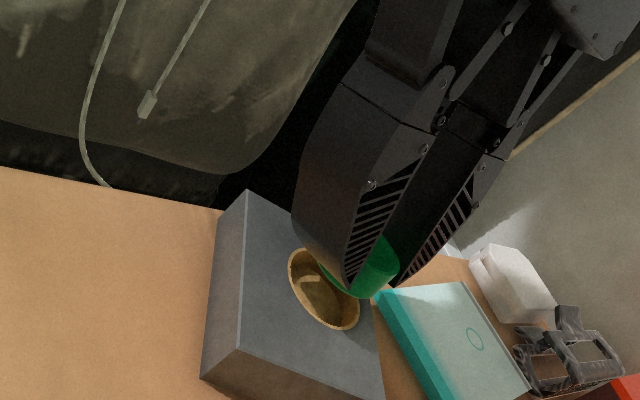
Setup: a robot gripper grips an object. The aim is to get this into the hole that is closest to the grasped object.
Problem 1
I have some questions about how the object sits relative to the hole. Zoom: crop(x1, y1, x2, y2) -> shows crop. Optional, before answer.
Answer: crop(250, 220, 400, 370)
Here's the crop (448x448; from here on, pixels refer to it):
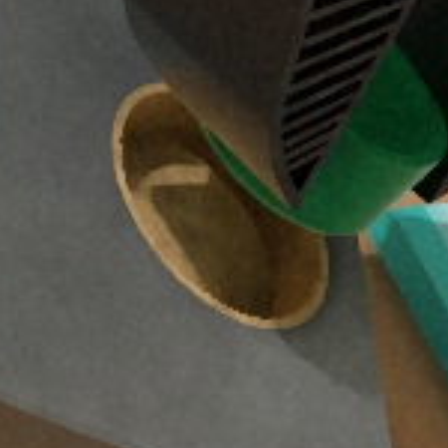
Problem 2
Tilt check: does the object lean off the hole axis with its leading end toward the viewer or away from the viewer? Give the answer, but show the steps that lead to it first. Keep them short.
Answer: Leading end at (280, 146)
10 mm back along its center line: (329, 96)
If it were straight, that would be at (333, 103)
The difference has a component of 1.9 px away from the viewer
At about 3.85 px/mm, that's 1.9 / 3.85 = 0.5 mm
Its tail end leans asin(0.5 / 10) = 3° that way, so its leading end points toward the viewer
Answer: Toward
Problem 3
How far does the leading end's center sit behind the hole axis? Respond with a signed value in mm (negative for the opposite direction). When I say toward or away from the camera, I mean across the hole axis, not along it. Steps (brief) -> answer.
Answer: Leading end at (280, 146), hole at (224, 200)
Gap along the axis ≈ 4.7 mm
Pushed straight in, it lands at (256, 165)
Its miss has a component of 46.8 px away from the viewer
Scale that way ≈ 4.32 px/mm
Offset = 46.8 / 4.32 = 10.8 mm
Answer: 10.8
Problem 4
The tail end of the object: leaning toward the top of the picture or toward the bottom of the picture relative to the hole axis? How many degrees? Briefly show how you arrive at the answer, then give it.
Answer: Leading end at (280, 146)
10 mm back along its center line: (329, 96)
If it were straight, that would be at (333, 103)
The difference has a component of 8.1 px toward the top of the picture
At about 8.02 px/mm, that's 8.1 / 8.02 = 1.0 mm
Its tail end leans asin(1.0 / 10) = 6° that way, so its leading end points toward the bottom of the picture
Answer: Up, 6°
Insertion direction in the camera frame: [-0.64, 0.60, 0.48]
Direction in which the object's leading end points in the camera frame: [-0.60, 0.68, 0.42]
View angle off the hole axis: 56°
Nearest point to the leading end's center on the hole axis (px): (249, 180)
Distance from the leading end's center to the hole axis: 10.9 mm
